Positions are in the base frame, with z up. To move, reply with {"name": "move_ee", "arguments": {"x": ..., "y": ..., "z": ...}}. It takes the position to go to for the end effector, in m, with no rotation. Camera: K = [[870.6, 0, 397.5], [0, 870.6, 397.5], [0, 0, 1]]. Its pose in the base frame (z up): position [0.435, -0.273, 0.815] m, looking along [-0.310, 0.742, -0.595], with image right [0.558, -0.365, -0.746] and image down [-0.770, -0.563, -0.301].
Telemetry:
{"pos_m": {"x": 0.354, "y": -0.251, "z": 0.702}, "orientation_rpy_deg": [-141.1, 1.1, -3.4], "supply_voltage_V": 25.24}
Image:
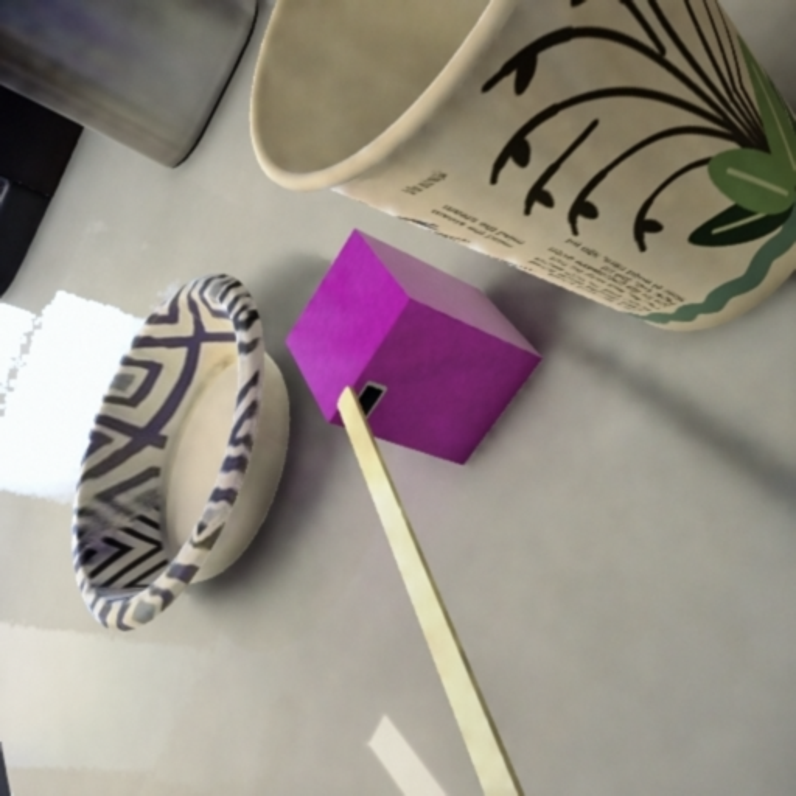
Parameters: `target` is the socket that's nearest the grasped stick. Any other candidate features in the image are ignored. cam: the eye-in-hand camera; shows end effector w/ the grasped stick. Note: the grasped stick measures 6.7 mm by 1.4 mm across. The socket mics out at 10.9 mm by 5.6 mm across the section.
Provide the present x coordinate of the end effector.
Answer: 0.354 m

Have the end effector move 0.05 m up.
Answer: {"name": "move_ee", "arguments": {"x": 0.354, "y": -0.251, "z": 0.752}}

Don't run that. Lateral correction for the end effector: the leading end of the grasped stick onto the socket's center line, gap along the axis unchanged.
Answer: {"name": "move_ee", "arguments": {"x": 0.352, "y": -0.251, "z": 0.692}}
